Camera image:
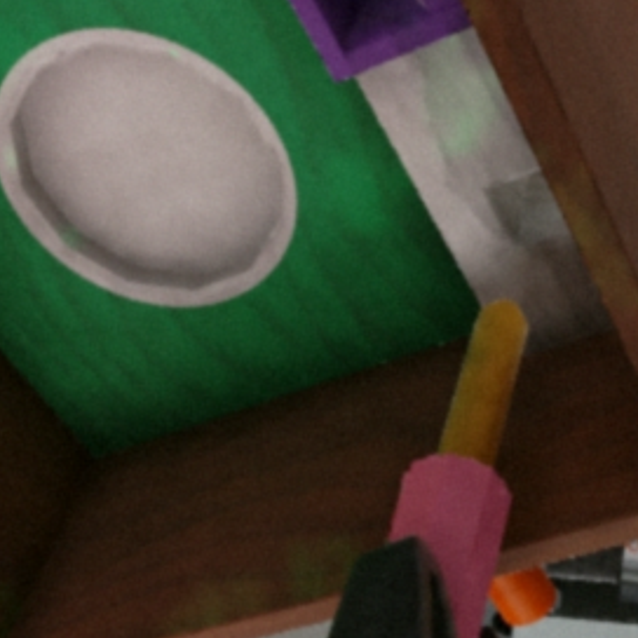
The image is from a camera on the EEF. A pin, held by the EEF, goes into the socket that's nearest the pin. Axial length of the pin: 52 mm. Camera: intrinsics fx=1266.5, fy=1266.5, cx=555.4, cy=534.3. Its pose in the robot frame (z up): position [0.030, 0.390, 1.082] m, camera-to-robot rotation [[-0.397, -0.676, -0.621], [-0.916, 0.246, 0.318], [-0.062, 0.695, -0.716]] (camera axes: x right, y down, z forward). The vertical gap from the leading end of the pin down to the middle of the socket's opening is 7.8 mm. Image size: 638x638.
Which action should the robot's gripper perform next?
Tilt the pin's rear end 4° right and 7° closer to the camera, pivoting on its leading end. Shift the pin 0.1 cm right and 1.0 cm closer to the camera. Then slide it straight in.

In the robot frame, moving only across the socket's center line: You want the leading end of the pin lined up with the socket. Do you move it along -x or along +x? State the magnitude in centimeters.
+x, 0.7 cm

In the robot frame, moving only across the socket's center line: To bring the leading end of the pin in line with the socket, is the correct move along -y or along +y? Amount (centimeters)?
-y, 0.6 cm

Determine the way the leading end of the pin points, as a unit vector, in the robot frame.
[0.07, -0.13, -0.99]

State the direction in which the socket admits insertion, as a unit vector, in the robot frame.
[0.00, 0.00, -1.00]

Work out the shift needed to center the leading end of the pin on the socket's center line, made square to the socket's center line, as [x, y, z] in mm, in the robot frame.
[7.4, -6.1, 0.0]

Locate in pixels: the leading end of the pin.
[506, 308]

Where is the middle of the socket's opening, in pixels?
[532, 206]

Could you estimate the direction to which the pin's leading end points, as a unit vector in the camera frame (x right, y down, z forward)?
[0.15, -0.77, 0.62]

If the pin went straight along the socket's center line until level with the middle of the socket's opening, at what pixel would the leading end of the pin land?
[512, 272]
